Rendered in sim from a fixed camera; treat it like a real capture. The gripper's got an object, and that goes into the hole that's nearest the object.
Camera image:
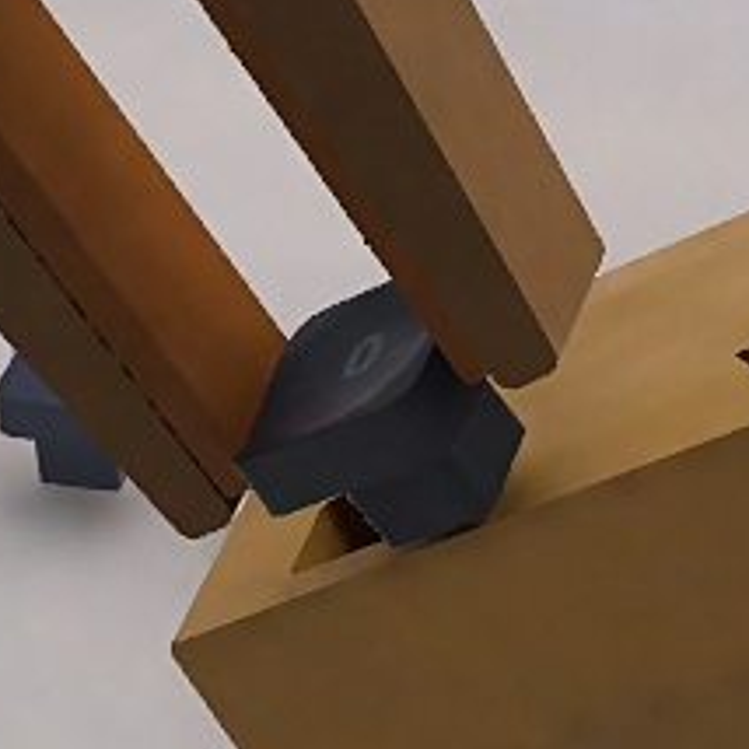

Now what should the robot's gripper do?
Swing the object's back end 7° to the right and 4° away from the viewer, pivoting on its leading end. Roll it 10° anticlockwise, as seen from its back end. Shift the object 6 mm to the left and 8 mm away from the viewer. Then guide it straight in.
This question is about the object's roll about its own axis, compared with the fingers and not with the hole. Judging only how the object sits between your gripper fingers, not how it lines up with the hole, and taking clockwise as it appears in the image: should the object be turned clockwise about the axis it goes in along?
No
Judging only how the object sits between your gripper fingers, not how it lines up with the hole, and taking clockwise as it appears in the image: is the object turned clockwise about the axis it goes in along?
Yes
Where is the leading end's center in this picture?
(457, 487)
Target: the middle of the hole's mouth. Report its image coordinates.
(364, 516)
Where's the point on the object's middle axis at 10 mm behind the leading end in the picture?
(365, 374)
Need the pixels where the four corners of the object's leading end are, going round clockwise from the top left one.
(426, 462), (529, 423), (491, 514), (386, 551)
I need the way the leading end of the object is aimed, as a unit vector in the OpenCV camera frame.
[0.59, 0.64, 0.49]
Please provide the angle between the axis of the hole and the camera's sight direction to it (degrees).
69
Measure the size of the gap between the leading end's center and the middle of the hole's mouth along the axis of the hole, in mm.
1
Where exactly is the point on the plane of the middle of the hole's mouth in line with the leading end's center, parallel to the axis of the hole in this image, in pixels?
(467, 504)
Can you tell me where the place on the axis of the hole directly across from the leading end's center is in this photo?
(354, 500)
